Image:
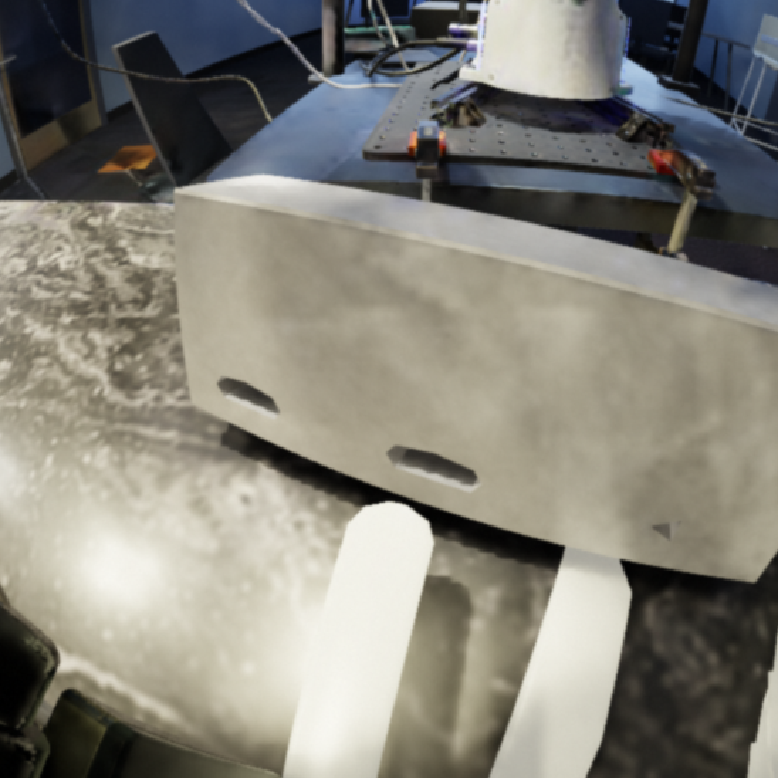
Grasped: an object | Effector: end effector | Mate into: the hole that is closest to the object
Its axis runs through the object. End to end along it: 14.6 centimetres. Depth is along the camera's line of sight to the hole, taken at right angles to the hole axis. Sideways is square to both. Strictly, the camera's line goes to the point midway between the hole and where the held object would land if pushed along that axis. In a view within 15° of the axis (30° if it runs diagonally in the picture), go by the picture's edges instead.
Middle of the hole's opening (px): (432, 466)
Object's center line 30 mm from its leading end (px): (350, 697)
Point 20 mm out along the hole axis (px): (380, 549)
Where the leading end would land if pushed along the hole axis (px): (422, 465)
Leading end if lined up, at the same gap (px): (407, 507)
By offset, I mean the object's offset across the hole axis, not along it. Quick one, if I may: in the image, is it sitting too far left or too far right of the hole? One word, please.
left
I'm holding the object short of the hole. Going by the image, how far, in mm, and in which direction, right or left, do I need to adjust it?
2 mm, right
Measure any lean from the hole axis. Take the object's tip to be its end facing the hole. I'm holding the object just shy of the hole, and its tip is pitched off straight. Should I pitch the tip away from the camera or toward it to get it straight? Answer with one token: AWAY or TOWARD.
AWAY
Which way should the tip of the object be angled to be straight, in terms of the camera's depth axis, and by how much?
Away from the camera, 9°
